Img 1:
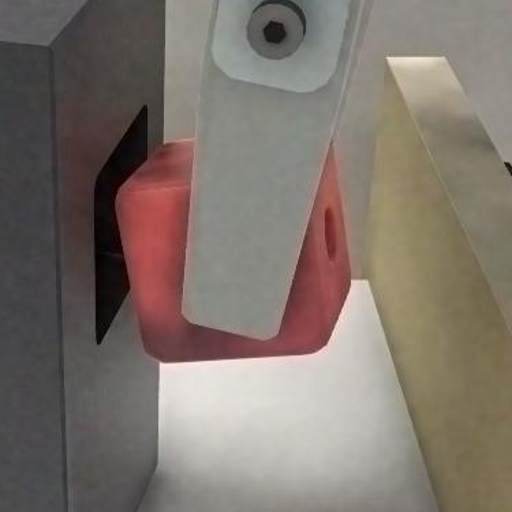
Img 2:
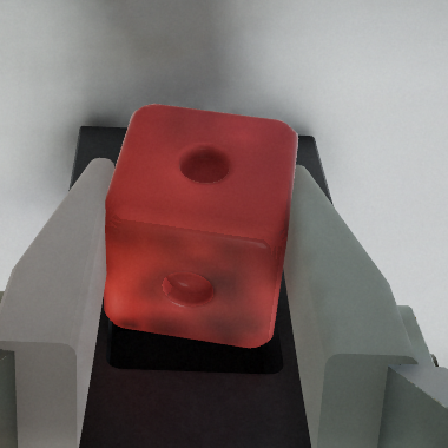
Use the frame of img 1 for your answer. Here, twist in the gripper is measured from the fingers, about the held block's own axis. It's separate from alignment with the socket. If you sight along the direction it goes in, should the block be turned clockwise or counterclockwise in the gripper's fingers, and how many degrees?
Counterclockwise, 8.2 degrees
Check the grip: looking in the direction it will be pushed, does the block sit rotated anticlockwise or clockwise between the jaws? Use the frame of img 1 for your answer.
It sits rotated clockwise between the jaws.
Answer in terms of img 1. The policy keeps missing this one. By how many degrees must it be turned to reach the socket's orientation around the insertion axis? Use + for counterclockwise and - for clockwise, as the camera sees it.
9.7°
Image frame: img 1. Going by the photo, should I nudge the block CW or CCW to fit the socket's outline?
Nudge it 9.7° CCW.
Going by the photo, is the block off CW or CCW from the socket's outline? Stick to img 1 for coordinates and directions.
It's off 9.7° CW.
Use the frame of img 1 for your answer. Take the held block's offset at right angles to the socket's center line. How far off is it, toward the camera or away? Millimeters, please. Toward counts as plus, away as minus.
-1.6 mm
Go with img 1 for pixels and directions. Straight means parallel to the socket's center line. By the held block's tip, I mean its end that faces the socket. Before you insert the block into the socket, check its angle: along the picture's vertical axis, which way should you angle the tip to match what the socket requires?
Up
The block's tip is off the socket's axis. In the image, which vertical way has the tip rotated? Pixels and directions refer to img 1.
Down
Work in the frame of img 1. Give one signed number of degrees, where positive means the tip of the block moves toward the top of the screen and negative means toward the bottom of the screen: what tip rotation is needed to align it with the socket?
12.7
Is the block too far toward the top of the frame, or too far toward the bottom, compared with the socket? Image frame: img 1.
Too far toward the bottom
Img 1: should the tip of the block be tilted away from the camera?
no
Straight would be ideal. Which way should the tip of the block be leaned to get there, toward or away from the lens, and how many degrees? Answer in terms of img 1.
Toward the lens, 5.6°
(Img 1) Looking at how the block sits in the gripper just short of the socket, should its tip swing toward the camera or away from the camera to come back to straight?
Its tip should swing 5.6° toward the camera.
